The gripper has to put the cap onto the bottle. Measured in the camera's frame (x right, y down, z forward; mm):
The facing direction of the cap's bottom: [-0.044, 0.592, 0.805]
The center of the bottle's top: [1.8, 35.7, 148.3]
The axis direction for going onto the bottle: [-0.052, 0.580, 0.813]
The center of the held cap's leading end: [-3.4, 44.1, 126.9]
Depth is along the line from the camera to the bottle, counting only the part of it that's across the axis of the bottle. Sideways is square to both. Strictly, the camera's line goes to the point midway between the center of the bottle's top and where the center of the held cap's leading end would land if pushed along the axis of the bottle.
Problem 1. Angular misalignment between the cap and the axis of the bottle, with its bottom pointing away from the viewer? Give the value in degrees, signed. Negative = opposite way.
-1
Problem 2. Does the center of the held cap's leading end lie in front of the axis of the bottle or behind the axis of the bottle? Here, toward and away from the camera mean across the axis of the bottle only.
in front
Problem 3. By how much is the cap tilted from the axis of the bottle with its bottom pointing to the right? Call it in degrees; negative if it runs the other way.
1
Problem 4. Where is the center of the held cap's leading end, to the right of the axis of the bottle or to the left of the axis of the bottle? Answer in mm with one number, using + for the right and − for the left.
-3.3
